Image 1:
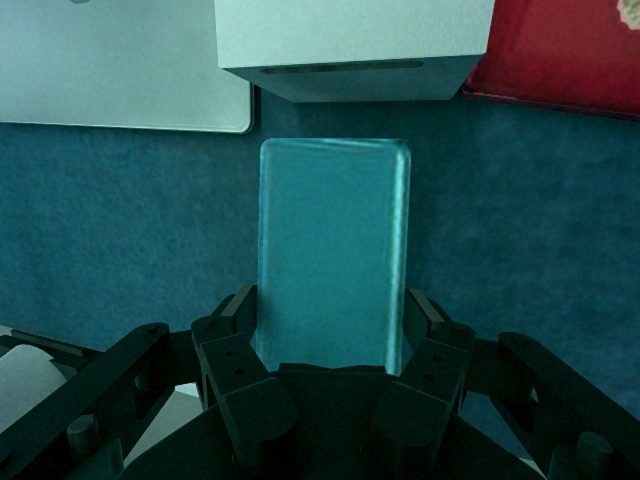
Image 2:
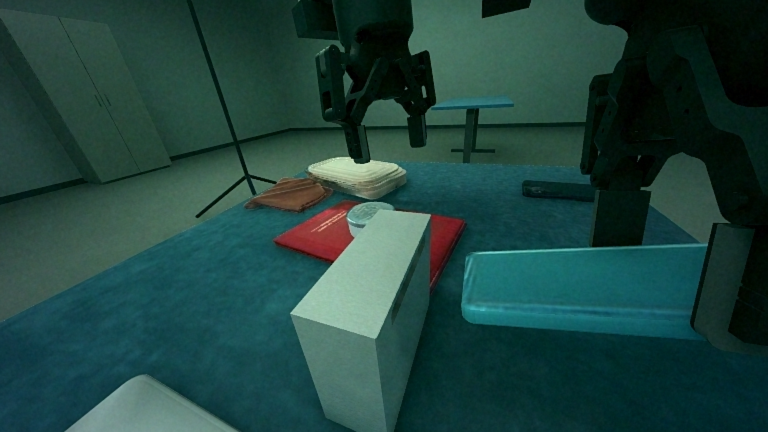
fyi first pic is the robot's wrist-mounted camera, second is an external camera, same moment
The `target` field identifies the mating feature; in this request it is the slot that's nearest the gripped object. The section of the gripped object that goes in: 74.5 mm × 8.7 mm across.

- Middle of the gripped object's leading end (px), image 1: (333, 138)
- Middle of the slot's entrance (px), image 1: (336, 68)
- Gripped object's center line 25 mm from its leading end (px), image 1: (333, 190)
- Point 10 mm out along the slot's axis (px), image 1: (335, 92)
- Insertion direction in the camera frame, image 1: [0.03, -0.96, -0.28]
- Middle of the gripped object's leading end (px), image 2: (463, 280)
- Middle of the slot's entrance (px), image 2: (411, 270)
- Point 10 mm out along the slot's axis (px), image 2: (427, 273)
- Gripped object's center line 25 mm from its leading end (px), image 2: (511, 279)
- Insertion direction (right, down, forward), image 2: [-0.93, -0.10, 0.34]
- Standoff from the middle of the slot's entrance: 30.3 mm
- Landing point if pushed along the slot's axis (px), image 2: (411, 271)
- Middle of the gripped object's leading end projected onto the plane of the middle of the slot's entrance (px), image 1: (336, 68)
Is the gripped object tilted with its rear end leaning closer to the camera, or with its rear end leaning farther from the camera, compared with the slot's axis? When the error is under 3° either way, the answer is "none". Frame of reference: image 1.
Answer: Closer
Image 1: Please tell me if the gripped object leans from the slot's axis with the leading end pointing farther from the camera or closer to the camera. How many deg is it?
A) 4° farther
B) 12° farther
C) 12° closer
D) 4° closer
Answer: B
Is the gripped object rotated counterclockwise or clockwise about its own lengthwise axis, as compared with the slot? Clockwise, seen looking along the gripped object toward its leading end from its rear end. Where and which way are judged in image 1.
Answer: Clockwise
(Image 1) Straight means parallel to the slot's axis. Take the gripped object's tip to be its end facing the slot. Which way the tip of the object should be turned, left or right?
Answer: It should be turned to the right.
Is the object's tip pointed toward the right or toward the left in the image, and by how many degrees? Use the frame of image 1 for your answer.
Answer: Toward the left, 2°
